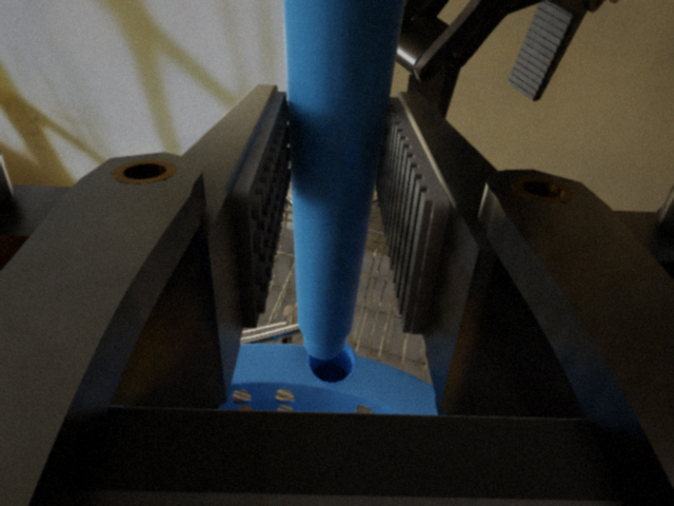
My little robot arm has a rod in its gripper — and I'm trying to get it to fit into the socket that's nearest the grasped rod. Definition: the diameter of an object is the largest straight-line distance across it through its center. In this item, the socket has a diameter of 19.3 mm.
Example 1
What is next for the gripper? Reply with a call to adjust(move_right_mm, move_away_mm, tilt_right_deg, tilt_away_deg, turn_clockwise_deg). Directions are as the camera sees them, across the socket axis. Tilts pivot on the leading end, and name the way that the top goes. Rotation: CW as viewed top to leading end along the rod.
adjust(4.0, -1.5, 1, -1, 0)
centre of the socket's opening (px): x=331, y=360
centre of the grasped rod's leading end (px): x=324, y=341
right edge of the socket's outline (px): x=353, y=363
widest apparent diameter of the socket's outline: 44 px
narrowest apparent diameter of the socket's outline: 42 px
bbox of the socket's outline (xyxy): [309, 340, 353, 382]
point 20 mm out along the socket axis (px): x=334, y=341
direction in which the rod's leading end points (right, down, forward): [-0.05, 0.60, 0.80]
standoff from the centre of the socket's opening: 16.2 mm
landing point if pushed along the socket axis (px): x=323, y=356
